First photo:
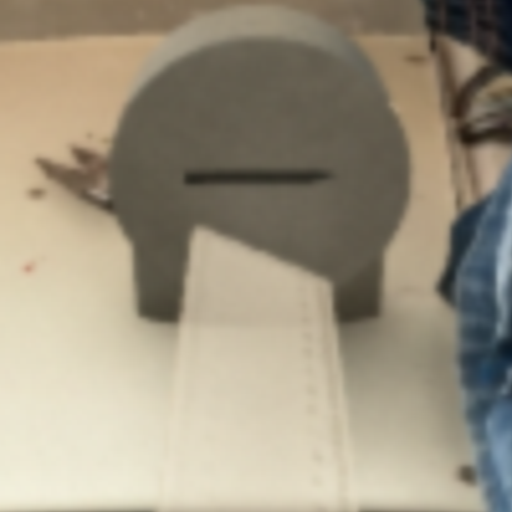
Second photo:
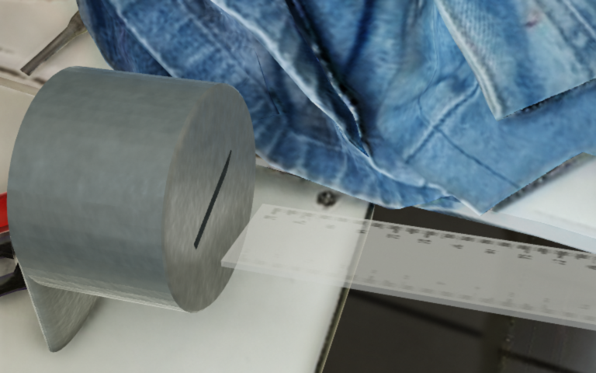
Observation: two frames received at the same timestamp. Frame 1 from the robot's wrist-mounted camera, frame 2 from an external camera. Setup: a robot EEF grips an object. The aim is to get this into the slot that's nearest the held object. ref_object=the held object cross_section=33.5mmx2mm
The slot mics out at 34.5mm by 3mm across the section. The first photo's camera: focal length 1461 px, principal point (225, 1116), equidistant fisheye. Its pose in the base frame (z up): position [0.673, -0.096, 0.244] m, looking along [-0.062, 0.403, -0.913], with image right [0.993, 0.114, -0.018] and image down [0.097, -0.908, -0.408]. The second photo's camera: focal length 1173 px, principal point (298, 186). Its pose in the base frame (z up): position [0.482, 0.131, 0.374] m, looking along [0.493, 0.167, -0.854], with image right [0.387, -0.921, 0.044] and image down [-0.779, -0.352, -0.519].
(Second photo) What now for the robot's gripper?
Twist the object 24.9 deg anticlockwise, as seen from its tail end. Shift the object 9.2 mm toward the top of the picture and 16.2 mm nearer to the camera. Then slide it straight in.
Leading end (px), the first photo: (261, 256)
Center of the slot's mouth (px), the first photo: (260, 177)
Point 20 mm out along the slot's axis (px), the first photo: (260, 200)
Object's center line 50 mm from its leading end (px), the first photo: (262, 328)
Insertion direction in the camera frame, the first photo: [0.01, -0.79, 0.61]
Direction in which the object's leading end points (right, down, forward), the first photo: [0.02, -0.78, 0.62]
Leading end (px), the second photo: (242, 233)
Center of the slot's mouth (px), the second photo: (213, 198)
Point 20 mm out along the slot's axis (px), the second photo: (276, 208)
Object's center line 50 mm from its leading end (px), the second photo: (398, 258)
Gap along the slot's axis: 4.8 mm
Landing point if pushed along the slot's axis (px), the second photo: (228, 231)
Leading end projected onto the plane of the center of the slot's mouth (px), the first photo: (261, 250)
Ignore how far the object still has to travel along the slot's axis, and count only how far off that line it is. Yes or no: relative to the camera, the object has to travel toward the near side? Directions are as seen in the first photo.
Yes
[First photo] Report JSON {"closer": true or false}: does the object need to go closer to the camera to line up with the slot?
{"closer": true}
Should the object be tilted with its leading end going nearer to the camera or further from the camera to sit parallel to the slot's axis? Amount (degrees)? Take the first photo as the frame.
Nearer, 0.9 deg
